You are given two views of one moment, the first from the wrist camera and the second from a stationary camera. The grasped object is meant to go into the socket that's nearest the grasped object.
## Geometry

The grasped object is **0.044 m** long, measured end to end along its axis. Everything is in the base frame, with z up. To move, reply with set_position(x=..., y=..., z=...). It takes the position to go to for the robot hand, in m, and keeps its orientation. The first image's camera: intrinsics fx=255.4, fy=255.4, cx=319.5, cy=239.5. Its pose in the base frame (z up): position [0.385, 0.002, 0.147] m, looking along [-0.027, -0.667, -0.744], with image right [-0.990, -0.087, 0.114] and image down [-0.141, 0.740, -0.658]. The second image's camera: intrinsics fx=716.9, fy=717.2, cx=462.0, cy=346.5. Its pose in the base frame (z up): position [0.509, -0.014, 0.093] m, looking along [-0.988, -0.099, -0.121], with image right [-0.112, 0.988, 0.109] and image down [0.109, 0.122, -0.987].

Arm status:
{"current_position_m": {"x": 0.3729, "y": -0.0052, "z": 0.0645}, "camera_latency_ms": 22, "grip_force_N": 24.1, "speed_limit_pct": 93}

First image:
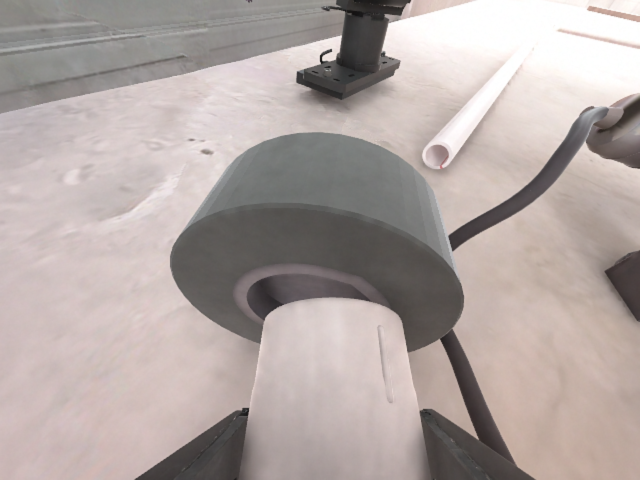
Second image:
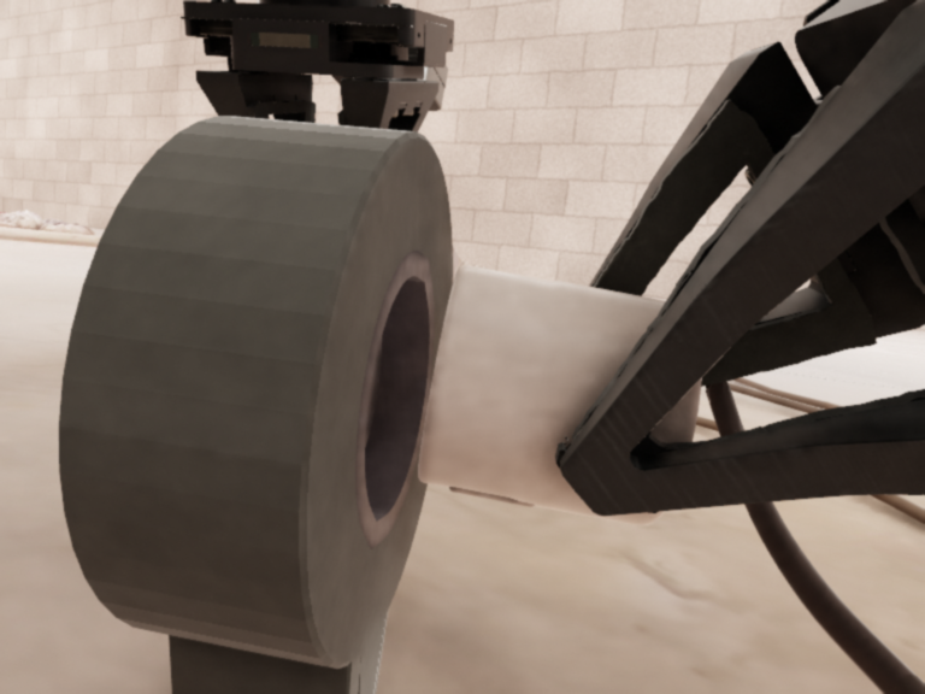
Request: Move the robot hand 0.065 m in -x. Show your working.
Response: Now at {"x": 0.3729, "y": -0.0052, "z": 0.0645}
Move by {"x": -0.0650, "y": 0.0000, "z": 0.0000}
x: 0.3729 - 0.0650 = 0.3079
y: -0.0052 + 0.0000 = -0.0052
z: 0.0645 + 0.0000 = 0.0645
Final answer: set_position(x=0.3079, y=-0.0052, z=0.0645)
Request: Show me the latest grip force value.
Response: 24.1 N
